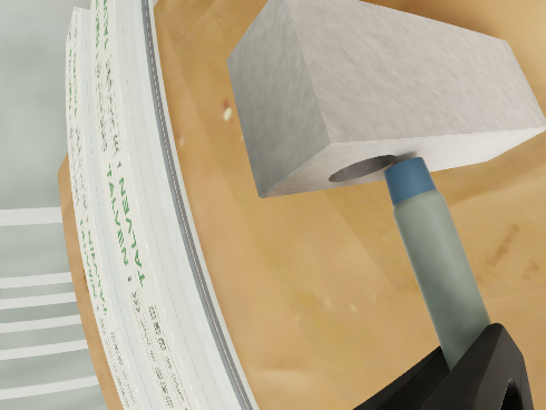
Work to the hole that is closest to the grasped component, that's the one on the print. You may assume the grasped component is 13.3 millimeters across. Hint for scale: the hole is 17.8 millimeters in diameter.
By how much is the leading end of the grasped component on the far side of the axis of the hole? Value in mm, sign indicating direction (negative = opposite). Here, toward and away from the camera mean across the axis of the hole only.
1.8
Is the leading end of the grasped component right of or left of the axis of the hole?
right
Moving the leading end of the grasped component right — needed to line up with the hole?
no
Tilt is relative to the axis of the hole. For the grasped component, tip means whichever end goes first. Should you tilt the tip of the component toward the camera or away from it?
toward
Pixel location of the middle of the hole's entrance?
(362, 169)
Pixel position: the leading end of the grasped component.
(403, 166)
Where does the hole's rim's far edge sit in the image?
(366, 175)
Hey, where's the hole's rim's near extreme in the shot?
(358, 161)
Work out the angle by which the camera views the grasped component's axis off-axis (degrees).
77.4
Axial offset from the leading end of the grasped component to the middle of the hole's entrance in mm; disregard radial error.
2.4 mm
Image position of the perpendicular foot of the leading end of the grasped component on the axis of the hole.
(365, 178)
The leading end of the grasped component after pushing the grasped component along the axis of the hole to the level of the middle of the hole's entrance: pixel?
(399, 157)
